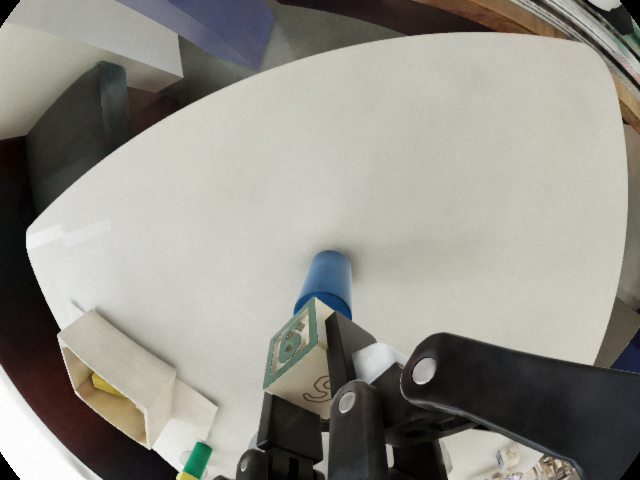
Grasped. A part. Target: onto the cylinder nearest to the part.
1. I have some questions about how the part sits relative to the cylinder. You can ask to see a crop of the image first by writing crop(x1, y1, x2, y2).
crop(230, 250, 390, 410)
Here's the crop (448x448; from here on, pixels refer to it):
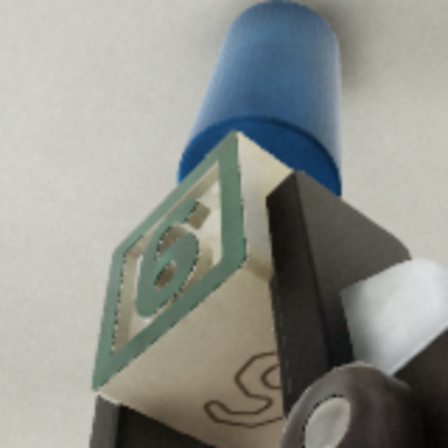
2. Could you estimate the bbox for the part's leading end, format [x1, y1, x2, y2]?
[111, 125, 380, 336]
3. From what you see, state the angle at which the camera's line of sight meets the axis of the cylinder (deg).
34
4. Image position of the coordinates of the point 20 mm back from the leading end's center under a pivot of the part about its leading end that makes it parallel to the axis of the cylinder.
[231, 331]
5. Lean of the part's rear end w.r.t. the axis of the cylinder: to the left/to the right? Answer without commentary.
Right
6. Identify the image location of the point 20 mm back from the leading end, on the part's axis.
[255, 331]
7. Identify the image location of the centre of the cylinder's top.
[257, 192]
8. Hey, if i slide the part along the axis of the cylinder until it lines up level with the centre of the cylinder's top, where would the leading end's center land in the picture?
[254, 192]
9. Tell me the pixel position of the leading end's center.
[246, 242]
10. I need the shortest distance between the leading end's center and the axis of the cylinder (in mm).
0.6
